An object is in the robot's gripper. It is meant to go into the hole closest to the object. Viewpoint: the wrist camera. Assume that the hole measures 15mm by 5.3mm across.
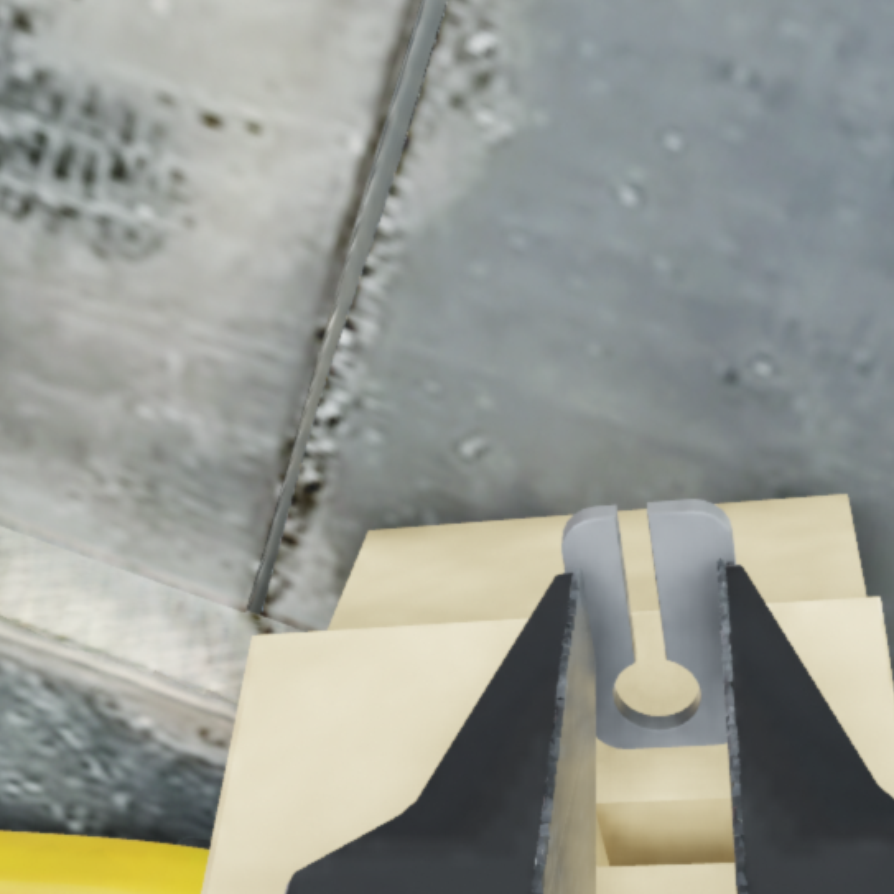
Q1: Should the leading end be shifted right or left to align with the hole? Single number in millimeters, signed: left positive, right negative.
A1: -0.3

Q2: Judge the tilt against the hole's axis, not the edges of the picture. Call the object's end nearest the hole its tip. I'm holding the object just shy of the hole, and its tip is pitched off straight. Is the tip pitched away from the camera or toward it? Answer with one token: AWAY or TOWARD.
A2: TOWARD

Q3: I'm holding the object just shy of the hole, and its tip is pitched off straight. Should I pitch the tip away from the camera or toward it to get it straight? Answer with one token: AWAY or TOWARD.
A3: AWAY

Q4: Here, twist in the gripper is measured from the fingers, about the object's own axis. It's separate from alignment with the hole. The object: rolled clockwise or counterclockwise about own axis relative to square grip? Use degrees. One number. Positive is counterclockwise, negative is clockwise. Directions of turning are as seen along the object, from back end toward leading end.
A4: -1
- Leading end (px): (672, 742)
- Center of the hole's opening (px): (693, 831)
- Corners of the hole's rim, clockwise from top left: (593, 803), (794, 795), (800, 860), (592, 867)
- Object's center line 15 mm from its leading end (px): (648, 560)
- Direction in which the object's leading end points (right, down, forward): [0.17, 0.90, 0.41]
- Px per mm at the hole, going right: 13.6
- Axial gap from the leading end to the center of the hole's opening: 11.3 mm
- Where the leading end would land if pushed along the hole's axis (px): (688, 827)
